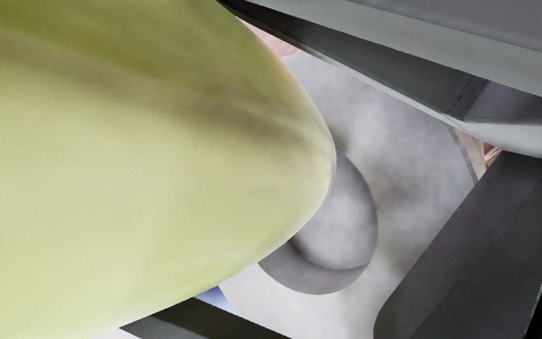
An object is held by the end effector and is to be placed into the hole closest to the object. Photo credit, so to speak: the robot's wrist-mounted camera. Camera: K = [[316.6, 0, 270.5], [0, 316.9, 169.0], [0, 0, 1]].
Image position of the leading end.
[277, 164]
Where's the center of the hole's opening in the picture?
[296, 216]
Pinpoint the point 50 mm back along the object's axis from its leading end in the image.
[152, 147]
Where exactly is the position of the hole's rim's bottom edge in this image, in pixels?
[321, 294]
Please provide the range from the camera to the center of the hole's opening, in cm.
11.8 cm
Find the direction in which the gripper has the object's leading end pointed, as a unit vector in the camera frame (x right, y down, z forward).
[0.55, 0.06, 0.83]
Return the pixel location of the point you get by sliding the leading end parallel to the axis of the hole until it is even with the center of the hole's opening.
[288, 162]
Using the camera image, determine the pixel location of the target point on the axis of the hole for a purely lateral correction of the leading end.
[285, 221]
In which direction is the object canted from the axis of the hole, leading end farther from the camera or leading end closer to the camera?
Farther
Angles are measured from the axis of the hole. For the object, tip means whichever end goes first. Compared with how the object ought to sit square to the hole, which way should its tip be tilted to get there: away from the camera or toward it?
Toward it
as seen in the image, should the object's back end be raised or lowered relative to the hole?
it should be lowered.
